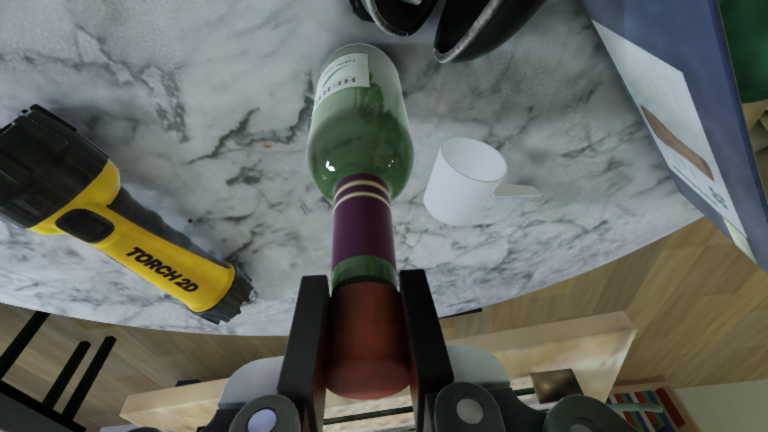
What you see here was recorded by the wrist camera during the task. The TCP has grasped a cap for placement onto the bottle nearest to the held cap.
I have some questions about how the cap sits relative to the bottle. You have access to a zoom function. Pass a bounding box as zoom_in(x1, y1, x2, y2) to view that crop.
zoom_in(250, 232, 450, 432)
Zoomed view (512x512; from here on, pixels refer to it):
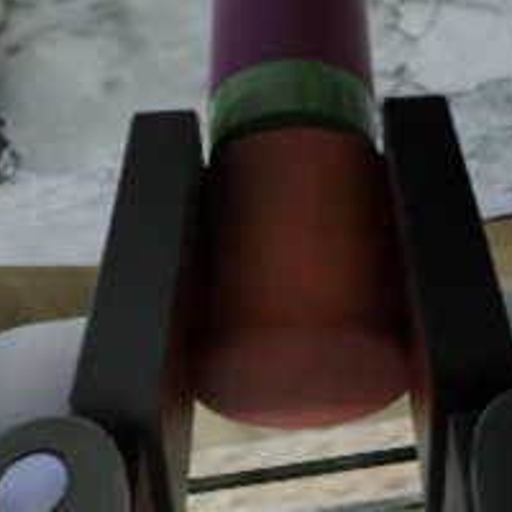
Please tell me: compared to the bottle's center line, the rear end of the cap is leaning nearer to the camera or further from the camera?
Nearer
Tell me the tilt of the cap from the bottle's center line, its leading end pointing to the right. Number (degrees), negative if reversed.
0
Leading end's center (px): x=297, y=194
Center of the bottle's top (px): x=293, y=164
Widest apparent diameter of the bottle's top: 172 px
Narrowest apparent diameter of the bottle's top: 100 px
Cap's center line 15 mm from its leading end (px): x=302, y=314
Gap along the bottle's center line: 4 mm
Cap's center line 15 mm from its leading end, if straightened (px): x=301, y=319
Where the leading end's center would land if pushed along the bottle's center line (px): x=296, y=163
